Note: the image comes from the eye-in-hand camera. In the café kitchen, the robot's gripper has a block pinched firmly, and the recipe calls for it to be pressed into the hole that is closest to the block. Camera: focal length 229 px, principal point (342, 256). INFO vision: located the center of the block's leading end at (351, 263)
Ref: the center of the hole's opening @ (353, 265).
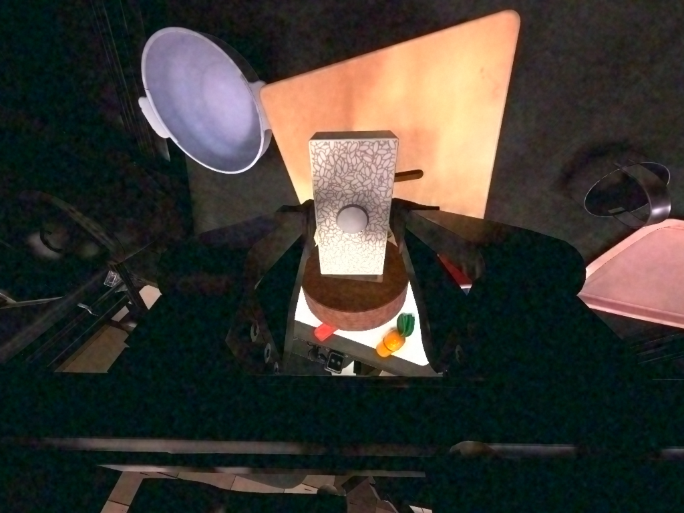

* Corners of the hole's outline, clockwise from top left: (333, 253), (379, 257), (376, 279), (326, 274)
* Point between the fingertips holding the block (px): (352, 204)
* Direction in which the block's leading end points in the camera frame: [0.01, 0.81, 0.58]
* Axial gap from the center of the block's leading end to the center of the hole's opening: 21.9 mm
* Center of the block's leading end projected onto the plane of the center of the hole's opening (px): (353, 286)

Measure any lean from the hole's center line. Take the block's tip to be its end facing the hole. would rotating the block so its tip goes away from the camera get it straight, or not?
yes

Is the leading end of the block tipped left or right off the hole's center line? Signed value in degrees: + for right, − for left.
-4

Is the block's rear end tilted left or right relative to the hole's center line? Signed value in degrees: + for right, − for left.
4

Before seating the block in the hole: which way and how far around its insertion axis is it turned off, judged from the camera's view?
counterclockwise 10°

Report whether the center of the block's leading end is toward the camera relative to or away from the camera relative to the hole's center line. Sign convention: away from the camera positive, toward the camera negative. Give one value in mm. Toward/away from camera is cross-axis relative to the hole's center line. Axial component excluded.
-20.3
